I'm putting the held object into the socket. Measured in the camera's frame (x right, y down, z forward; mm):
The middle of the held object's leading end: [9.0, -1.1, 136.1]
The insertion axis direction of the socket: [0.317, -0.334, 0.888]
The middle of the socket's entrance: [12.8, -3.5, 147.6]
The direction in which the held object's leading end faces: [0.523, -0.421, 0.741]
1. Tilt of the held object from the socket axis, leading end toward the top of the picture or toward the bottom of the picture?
up

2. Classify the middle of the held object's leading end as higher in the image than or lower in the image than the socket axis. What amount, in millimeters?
1.8 mm higher

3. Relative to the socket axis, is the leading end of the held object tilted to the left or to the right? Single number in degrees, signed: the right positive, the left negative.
13
